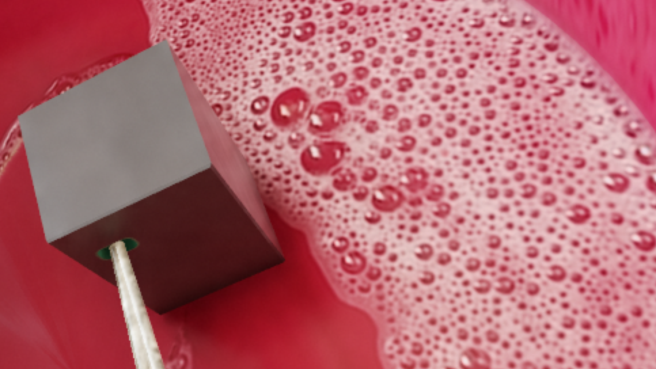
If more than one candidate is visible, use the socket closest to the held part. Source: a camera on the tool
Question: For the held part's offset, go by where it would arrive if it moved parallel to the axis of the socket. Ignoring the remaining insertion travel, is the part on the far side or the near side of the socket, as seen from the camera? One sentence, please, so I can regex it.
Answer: It is on the near side.

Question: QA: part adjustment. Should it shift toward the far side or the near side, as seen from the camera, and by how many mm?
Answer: Far side, 6.4 mm

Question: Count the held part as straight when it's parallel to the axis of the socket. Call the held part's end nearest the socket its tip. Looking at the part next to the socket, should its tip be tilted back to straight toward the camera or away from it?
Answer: Its tip should be tilted back toward the camera.

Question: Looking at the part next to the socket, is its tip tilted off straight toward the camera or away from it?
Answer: Its tip is tilted off away from the camera.

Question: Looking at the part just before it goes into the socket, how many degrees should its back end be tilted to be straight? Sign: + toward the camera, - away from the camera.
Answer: -7.9°
